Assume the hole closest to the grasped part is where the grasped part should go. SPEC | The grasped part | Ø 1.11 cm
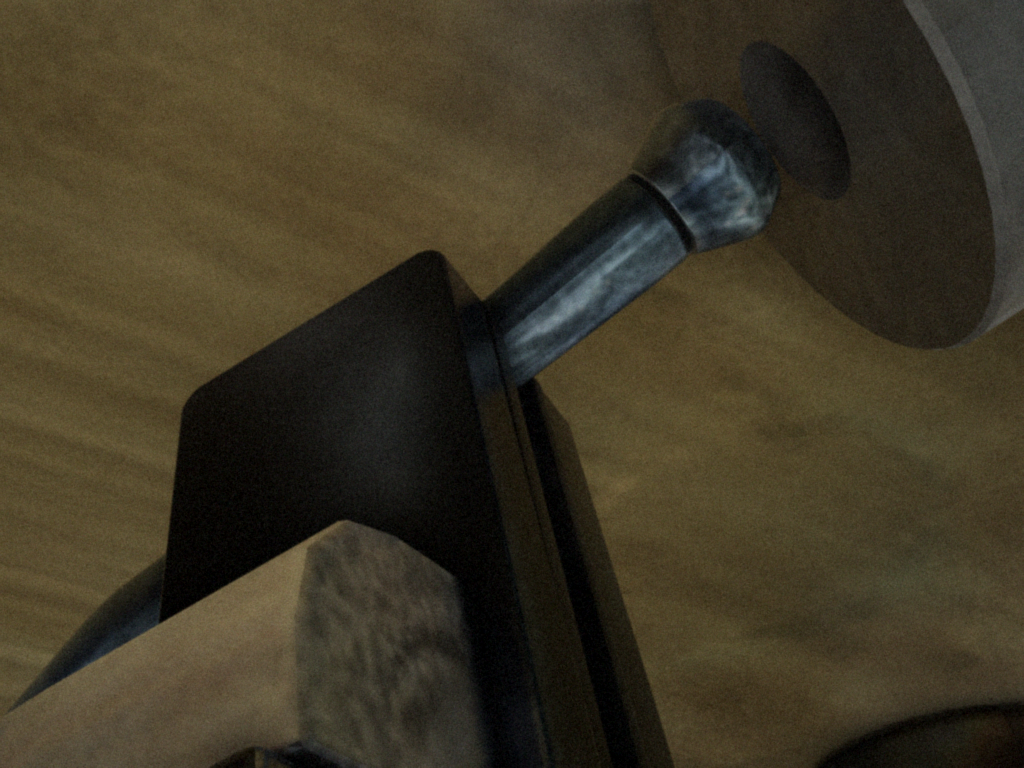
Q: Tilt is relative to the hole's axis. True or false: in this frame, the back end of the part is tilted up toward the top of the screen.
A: False
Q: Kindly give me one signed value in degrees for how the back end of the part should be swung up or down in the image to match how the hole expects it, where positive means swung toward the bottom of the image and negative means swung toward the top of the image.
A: -7°
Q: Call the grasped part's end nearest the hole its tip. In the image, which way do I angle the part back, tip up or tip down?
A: Tip down
